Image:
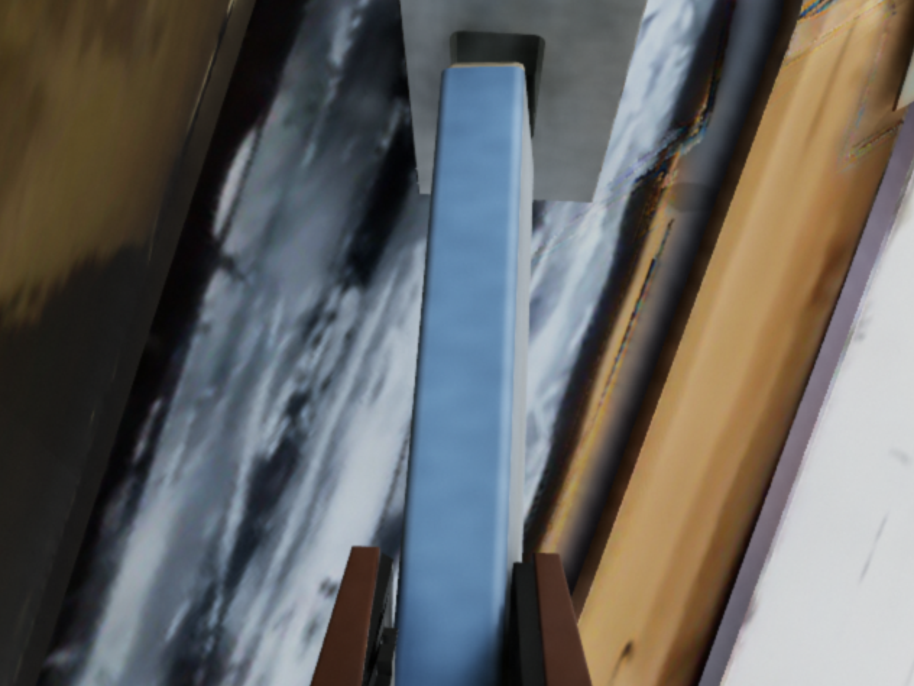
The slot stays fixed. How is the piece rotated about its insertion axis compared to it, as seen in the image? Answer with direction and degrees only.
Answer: counterclockwise 7 degrees
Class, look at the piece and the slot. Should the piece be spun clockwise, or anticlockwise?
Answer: clockwise
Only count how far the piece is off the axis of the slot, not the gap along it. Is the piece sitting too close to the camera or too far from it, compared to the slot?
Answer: Too far
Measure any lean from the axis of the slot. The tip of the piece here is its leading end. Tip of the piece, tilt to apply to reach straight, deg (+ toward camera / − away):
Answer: 4°
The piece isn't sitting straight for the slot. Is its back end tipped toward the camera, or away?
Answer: Toward
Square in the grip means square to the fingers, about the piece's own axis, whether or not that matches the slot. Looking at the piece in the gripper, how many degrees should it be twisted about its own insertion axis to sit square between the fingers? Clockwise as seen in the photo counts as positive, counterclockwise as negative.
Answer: 9°
